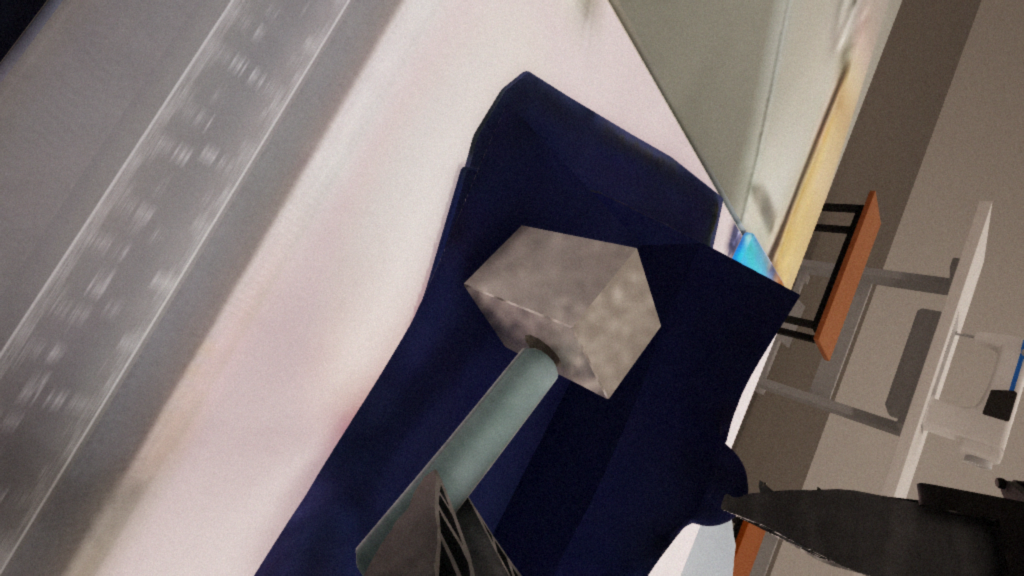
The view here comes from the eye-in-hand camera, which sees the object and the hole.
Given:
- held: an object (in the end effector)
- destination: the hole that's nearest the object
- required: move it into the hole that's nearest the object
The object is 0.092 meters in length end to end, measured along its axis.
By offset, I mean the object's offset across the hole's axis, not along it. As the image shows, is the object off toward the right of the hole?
Yes
